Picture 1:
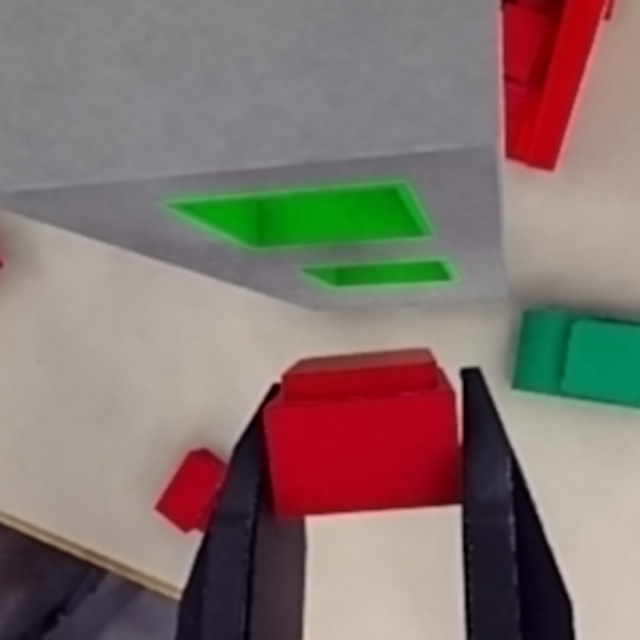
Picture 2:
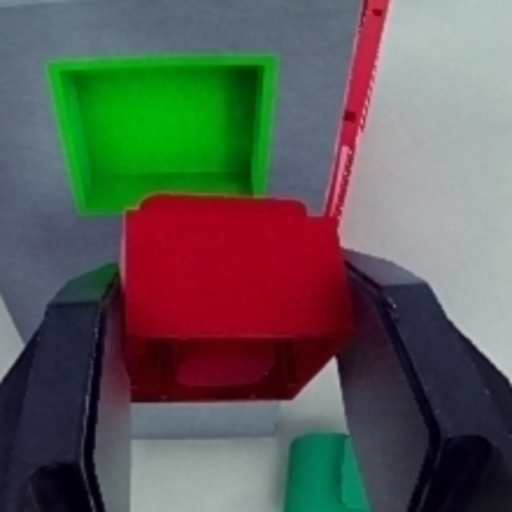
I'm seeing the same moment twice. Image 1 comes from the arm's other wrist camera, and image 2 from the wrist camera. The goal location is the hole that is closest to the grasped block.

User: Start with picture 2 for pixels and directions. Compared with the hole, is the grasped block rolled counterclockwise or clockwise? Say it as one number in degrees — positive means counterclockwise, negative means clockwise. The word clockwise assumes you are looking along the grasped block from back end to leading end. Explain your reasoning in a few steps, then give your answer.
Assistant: Across its leading end, its midline runs from (133, 237) to (289, 242)
Matched to the hole, that would run from (134, 244) to (291, 236)
So it's rolled about 9° clockwise
Answer: -9
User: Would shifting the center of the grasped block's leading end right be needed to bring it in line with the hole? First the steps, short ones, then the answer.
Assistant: Leading end at (213, 240), hole at (165, 142)
Gap along the axis ≈ 25.3 mm
Pushed straight in, it lands at (209, 139)
Its miss has a component of 44.1 px right
Scale that way ≈ 5.18 px/mm
Offset = 44.1 / 5.18 = 8.5 mm
Answer: No
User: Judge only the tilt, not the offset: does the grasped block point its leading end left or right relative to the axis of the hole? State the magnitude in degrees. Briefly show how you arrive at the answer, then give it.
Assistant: Leading end at (213, 240)
20 mm back along its center line: (222, 353)
If it were straight, that would be at (216, 344)
The difference has a component of 6.4 px right
At about 6.67 px/mm, that's 6.4 / 6.67 = 1.0 mm
Its back end leans asin(1.0 / 20) = 3° that way, so its leading end points left
Answer: Left, 3°
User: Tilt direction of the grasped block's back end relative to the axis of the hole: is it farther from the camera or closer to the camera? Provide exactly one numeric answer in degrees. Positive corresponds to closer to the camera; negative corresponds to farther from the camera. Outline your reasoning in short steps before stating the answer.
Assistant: Leading end at (213, 240)
20 mm back along its center line: (222, 353)
If it were straight, that would be at (216, 344)
The difference has a component of 10.0 px farther from the camera
At about 3.32 px/mm, that's 10.0 / 3.32 = 3.0 mm
Its back end leans asin(3.0 / 20) = 9° that way, so its leading end points closer to the camera
Answer: -9
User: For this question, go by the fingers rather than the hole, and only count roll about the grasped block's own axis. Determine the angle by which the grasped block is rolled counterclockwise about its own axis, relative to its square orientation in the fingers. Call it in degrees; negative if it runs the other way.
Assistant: -10
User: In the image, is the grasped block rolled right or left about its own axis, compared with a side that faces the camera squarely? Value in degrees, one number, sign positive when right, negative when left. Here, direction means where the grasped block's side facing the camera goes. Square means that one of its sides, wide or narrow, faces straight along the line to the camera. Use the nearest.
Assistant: 12
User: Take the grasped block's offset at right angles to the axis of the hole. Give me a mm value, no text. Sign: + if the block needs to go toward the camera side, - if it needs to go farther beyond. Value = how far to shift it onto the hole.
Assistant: -1.0
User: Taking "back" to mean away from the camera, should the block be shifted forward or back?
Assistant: back
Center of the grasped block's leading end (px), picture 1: (361, 359)
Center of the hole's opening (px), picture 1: (313, 222)
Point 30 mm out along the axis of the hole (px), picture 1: (317, 386)
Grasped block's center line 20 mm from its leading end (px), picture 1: (371, 466)
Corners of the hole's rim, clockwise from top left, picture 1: (175, 205), (394, 186), (424, 235), (257, 247)
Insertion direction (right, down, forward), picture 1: [-0.02, -1.00, -0.02]
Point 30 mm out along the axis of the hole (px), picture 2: (161, 265)
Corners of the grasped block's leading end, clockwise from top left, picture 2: (139, 190), (312, 198), (269, 278), (129, 275)
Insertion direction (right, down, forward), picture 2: [-0.02, -0.81, 0.59]
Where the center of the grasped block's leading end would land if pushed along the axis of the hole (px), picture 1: (358, 217)
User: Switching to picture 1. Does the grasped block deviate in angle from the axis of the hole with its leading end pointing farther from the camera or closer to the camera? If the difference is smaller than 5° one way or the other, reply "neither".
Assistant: Closer
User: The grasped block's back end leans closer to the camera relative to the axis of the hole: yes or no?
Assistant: No
